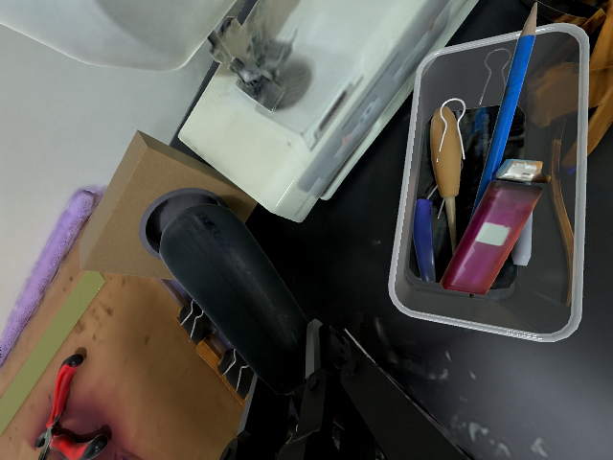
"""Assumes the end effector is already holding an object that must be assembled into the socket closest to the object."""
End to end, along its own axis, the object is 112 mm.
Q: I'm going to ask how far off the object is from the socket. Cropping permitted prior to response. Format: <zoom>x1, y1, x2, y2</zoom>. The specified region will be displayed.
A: <zoom>10, 90, 300, 380</zoom>
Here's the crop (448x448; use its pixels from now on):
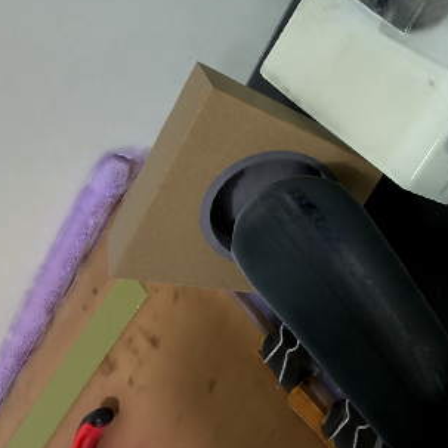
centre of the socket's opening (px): [277, 212]
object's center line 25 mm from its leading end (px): [315, 252]
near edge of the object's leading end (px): [270, 181]
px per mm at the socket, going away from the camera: 1.9
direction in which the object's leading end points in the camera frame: [-0.65, -0.70, 0.29]
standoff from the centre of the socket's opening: 11.4 mm
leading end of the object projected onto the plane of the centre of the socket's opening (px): [275, 196]
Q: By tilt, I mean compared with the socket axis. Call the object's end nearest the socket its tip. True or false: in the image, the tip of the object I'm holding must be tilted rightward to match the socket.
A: True
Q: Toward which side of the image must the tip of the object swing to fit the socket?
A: Right
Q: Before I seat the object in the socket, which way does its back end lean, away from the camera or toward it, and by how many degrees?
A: Away from the camera, by 22.2 degrees.
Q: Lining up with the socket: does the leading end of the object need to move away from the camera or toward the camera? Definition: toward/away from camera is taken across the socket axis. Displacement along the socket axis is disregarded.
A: away
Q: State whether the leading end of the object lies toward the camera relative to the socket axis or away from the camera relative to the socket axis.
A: toward
